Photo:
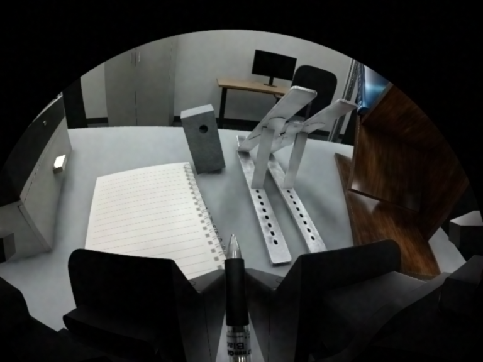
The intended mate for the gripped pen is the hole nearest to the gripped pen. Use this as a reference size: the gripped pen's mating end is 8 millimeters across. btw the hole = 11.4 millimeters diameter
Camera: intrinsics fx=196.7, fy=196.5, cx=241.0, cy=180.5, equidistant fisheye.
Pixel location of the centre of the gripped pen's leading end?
[233, 232]
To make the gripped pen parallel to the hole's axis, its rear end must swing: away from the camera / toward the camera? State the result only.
Toward
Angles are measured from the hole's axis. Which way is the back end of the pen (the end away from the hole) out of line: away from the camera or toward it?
Away from the camera
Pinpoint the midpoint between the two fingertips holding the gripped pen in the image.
[233, 278]
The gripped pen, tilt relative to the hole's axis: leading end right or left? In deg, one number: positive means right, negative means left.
12
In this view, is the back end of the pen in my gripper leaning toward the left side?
Yes
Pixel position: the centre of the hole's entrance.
[203, 129]
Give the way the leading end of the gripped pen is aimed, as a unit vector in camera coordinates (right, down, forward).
[-0.06, -0.82, 0.58]
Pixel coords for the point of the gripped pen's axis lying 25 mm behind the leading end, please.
[234, 274]
